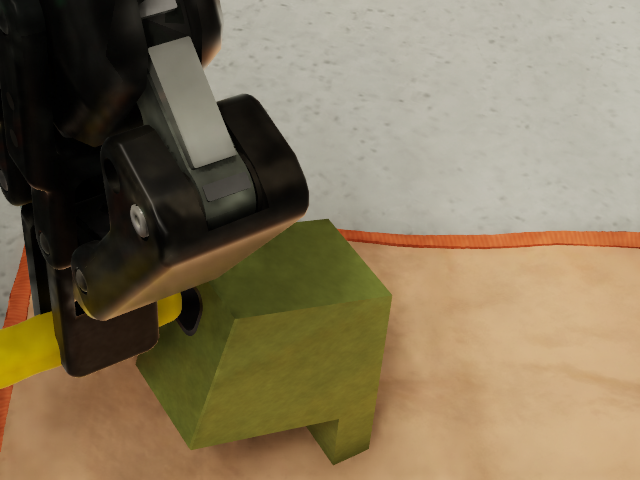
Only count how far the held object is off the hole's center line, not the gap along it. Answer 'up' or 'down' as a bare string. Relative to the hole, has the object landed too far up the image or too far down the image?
up
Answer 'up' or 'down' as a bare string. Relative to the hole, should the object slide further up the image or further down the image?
down
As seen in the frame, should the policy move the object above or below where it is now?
Below
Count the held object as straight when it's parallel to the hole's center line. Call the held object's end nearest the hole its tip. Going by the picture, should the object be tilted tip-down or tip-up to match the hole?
tip-down
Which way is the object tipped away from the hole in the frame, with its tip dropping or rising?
rising
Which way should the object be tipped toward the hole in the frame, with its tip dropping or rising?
dropping
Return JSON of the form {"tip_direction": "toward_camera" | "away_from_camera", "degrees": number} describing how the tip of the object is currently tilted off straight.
{"tip_direction": "toward_camera", "degrees": 11.3}
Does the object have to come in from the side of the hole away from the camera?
No
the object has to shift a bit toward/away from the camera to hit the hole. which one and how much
away, 2.9 mm
